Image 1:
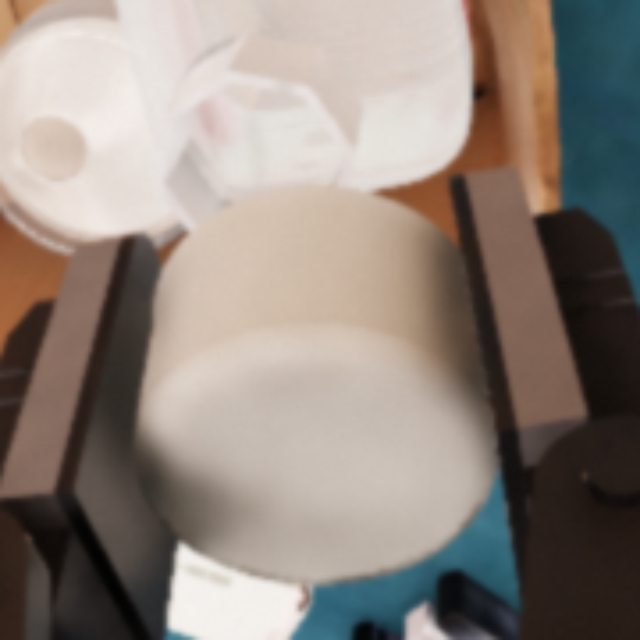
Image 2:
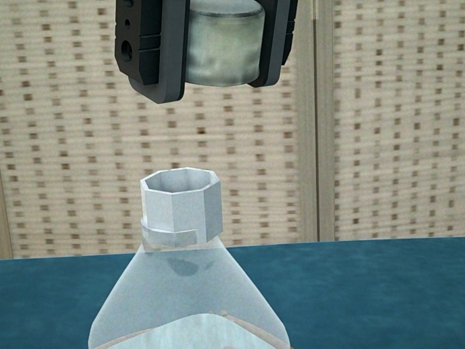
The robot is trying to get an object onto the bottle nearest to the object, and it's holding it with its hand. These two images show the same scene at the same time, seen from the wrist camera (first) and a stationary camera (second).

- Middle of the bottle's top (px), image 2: (180, 180)
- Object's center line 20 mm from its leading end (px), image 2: (213, 5)
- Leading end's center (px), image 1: (317, 322)
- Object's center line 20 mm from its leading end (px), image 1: (315, 472)
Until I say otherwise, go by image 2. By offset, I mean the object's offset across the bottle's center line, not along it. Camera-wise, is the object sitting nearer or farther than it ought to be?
farther
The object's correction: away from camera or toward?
Toward the camera.
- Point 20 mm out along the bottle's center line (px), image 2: (175, 120)
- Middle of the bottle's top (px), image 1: (252, 170)
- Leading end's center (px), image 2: (207, 68)
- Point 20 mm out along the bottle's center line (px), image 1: (225, 239)
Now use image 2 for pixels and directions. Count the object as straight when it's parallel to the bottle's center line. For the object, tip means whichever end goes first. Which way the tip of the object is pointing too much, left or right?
It points too much to the left.
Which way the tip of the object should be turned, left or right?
It should be turned to the right.
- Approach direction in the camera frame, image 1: [0.14, -0.45, 0.88]
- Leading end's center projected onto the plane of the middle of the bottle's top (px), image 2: (214, 174)
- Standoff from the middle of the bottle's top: 35.2 mm
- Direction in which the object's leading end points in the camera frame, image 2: [-0.10, 0.89, 0.44]
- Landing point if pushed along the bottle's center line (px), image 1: (344, 182)
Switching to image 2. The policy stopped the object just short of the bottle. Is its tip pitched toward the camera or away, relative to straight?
Its tip is pitched away from the camera.
